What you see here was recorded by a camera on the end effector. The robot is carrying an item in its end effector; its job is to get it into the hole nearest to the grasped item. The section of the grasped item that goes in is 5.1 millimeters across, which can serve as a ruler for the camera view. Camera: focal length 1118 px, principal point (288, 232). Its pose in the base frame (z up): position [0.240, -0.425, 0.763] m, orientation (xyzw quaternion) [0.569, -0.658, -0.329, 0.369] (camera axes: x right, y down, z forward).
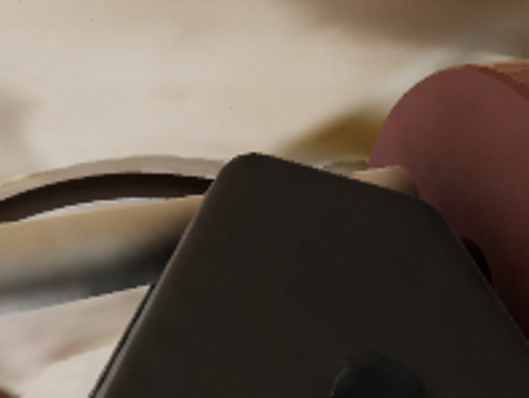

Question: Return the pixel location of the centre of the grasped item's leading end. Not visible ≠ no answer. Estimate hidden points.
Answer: (402, 196)
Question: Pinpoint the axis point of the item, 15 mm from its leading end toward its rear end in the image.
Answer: (195, 234)
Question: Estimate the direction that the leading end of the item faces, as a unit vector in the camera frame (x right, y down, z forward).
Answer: [0.89, -0.17, 0.43]
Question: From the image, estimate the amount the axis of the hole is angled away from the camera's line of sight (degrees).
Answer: 56
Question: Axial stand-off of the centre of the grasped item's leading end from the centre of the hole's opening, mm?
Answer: 2 mm
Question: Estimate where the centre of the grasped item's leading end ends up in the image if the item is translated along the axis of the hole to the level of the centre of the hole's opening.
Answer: (427, 193)
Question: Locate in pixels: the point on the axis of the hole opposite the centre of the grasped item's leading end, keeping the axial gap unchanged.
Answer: (438, 285)
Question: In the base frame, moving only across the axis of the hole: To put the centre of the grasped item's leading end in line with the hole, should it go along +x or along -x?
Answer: -x
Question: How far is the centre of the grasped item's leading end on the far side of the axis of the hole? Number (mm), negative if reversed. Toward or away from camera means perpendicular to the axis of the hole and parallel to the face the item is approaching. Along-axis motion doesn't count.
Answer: 3
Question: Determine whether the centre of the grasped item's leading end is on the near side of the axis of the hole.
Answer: No
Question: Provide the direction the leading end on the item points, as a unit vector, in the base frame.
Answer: [-0.35, -0.90, -0.26]
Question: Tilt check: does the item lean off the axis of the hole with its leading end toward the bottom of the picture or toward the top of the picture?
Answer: Up
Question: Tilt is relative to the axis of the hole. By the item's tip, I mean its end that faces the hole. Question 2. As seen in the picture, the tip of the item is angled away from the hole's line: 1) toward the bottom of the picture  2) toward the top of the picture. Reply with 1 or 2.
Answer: 2
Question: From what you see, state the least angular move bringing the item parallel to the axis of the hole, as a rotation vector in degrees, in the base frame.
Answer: [-2, 1, -1]
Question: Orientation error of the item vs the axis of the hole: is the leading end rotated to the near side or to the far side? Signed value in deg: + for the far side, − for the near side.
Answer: 0
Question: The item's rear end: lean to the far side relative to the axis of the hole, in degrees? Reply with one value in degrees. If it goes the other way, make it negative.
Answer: 0
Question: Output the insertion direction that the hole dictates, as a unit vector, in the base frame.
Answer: [-0.38, -0.90, -0.23]
